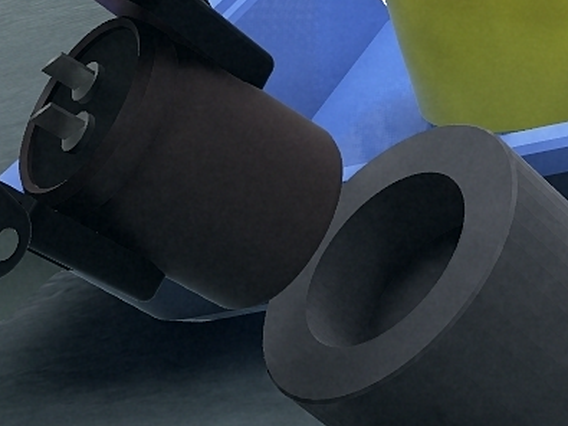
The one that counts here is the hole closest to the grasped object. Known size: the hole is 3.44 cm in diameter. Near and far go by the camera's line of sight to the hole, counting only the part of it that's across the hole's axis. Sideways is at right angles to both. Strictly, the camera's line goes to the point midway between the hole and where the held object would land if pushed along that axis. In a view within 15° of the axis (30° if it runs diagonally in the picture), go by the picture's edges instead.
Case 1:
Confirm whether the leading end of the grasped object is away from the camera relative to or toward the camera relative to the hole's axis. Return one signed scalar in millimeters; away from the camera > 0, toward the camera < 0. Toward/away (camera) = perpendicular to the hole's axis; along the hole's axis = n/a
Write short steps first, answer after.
Leading end at (277, 220), hole at (383, 258)
Gap along the axis ≈ 17.6 mm
Pushed straight in, it lands at (349, 280)
Its miss has a component of 11.9 px away from the camera
Scale that way ≈ 3.14 px/mm
Offset = 11.9 / 3.14 = 3.8 mm
Answer: 3.8
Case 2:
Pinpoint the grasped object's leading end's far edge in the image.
(240, 189)
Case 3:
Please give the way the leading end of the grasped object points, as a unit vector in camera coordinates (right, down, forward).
[0.71, 0.43, 0.56]
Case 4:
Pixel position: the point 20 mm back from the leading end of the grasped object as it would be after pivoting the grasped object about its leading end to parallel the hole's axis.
(189, 147)
